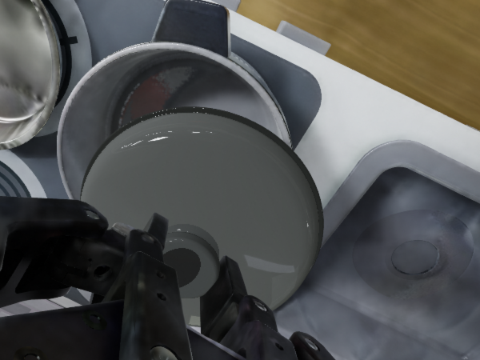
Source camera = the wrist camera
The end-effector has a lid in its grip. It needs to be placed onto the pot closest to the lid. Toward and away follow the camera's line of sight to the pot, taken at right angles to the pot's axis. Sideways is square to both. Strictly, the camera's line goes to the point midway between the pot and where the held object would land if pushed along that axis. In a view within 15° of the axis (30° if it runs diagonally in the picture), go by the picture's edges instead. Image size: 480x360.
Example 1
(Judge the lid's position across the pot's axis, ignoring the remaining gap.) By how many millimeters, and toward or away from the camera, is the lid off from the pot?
14.1 mm away from the camera.

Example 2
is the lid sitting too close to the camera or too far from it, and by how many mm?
too far from the camera, 14.1 mm
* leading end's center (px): (194, 227)
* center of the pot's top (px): (167, 173)
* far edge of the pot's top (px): (130, 259)
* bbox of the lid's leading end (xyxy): [82, 105, 322, 315]
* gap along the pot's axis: 12.8 mm
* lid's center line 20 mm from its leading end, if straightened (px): (187, 249)
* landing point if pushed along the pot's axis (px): (198, 215)
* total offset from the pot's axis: 28.0 mm
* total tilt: 1 deg
